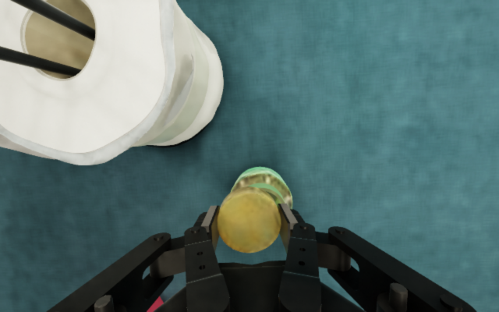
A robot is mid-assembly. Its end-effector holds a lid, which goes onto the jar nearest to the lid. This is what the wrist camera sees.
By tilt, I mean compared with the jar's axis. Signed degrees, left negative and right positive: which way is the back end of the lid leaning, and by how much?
+4°

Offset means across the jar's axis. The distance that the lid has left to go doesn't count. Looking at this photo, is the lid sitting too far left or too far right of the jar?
It's sitting too far left.
